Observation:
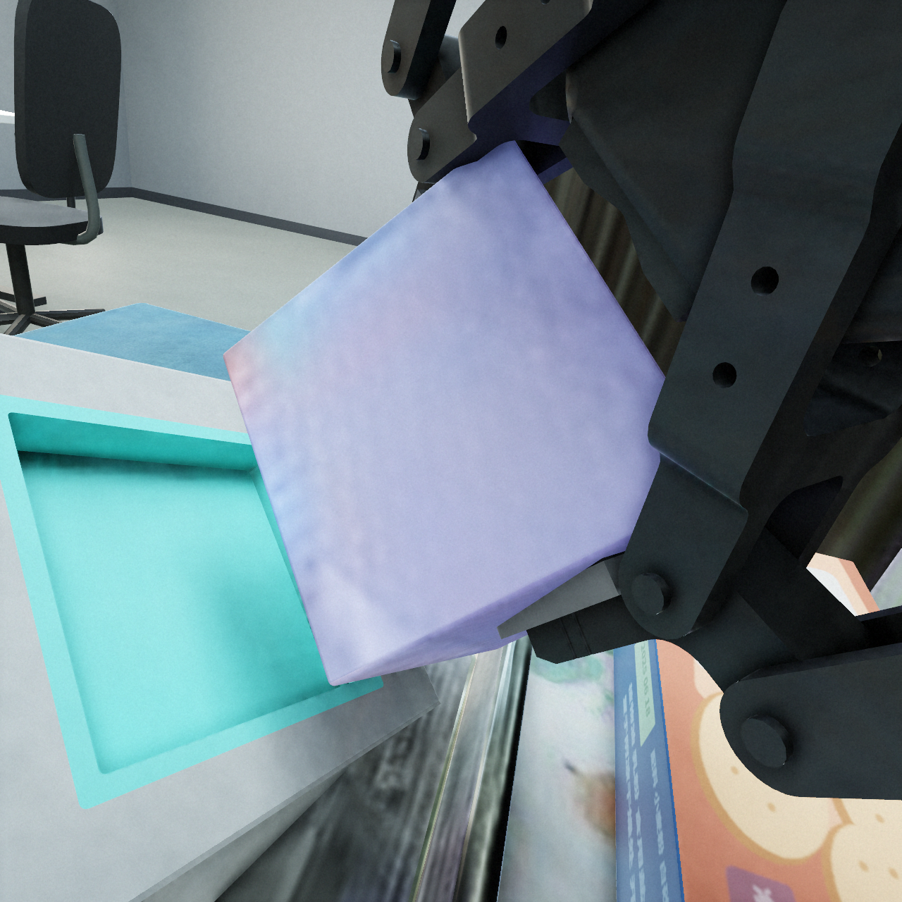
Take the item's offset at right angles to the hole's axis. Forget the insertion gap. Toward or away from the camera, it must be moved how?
Toward the camera

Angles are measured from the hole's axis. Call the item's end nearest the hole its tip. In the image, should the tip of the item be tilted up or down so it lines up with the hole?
down

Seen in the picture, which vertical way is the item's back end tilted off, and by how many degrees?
Down, 2.3°

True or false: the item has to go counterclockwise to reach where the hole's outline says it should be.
True.

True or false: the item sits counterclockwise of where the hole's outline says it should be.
False.

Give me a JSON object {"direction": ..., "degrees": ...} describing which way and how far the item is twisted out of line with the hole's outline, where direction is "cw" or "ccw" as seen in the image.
{"direction": "cw", "degrees": 4.1}

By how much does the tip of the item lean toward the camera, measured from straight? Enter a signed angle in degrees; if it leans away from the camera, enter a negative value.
3.7°

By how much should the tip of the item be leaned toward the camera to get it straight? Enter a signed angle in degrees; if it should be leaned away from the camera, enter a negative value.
-3.7°

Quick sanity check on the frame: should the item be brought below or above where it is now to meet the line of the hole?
Above

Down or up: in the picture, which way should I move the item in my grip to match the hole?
up
